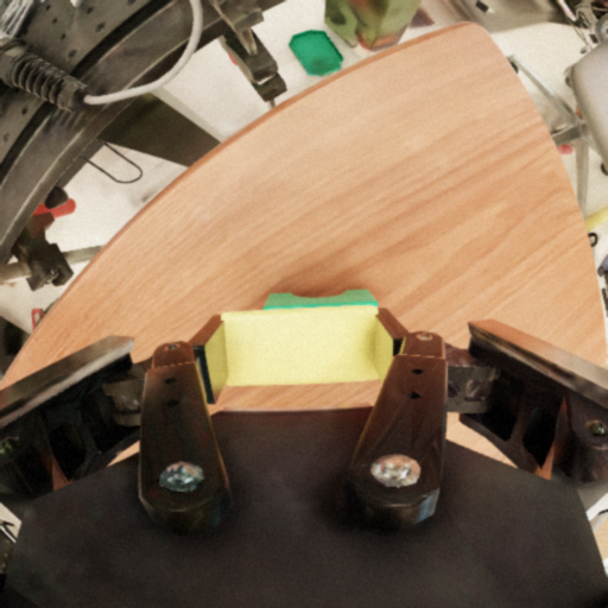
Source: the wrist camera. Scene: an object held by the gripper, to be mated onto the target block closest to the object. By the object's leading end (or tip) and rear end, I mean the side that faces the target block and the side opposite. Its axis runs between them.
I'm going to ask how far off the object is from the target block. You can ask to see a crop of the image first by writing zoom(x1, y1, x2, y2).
zoom(200, 200, 450, 450)
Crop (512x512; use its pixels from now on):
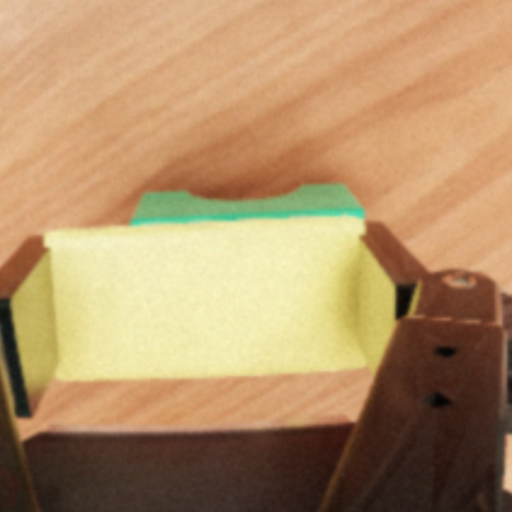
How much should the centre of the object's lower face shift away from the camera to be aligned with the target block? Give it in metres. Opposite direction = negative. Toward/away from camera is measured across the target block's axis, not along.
0.0080
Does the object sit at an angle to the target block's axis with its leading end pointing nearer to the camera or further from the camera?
Further
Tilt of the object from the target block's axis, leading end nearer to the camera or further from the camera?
Further
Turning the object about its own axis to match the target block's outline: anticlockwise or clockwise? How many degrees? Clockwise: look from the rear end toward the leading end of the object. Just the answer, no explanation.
0°
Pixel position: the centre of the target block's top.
[249, 268]
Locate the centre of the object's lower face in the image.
[207, 291]
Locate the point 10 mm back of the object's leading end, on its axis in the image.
[205, 299]
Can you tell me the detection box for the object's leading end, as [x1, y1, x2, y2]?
[60, 214, 352, 361]
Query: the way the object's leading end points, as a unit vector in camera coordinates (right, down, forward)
[0.01, -0.03, 1.00]
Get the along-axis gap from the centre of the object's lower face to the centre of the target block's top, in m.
0.0333 m
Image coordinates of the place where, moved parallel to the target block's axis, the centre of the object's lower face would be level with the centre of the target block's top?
[209, 240]
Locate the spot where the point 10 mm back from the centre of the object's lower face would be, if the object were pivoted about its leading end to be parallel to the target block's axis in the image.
[206, 311]
